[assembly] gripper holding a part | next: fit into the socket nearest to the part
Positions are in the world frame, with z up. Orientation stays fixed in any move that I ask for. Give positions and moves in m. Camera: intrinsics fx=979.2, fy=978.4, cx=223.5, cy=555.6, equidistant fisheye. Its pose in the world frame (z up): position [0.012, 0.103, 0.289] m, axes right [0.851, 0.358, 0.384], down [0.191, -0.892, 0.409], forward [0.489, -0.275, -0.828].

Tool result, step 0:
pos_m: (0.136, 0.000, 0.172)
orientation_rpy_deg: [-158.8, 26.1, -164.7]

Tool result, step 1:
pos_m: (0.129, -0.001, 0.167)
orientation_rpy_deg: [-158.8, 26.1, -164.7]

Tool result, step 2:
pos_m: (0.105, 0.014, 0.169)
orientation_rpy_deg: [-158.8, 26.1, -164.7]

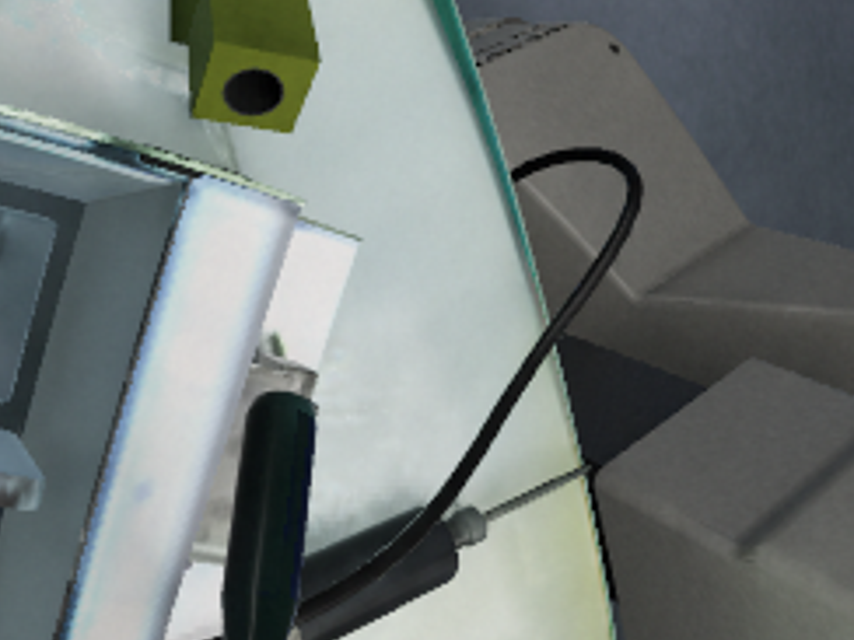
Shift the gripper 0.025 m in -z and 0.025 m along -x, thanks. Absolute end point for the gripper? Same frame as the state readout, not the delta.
(0.080, 0.014, 0.144)

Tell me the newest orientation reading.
[-158.8, 26.1, -164.7]

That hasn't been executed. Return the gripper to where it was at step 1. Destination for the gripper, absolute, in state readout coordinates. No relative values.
(0.129, -0.001, 0.167)
